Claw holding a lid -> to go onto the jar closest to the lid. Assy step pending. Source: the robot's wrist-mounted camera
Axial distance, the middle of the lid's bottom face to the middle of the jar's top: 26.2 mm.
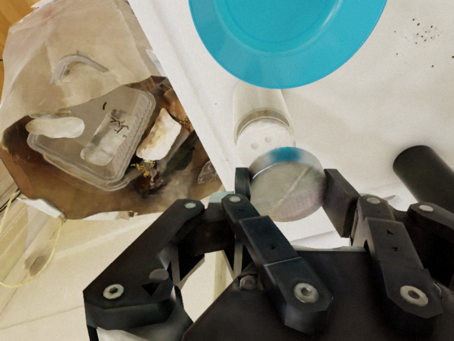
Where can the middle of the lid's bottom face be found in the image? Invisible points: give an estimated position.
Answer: x=283, y=178

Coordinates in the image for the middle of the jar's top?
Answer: x=266, y=150

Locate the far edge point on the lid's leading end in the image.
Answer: x=288, y=205

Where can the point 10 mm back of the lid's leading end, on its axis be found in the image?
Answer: x=286, y=189

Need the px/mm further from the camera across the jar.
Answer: 1.3

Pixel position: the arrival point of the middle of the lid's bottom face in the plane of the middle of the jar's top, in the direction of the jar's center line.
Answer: x=277, y=153

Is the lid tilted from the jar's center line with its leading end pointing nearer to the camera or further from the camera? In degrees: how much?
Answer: 1.0° nearer

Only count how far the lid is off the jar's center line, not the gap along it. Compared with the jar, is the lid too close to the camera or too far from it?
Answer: Too far

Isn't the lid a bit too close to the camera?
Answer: No

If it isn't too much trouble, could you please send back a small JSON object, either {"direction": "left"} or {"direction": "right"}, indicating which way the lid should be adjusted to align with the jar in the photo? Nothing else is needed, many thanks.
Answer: {"direction": "left"}

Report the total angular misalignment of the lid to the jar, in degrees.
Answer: 1.1
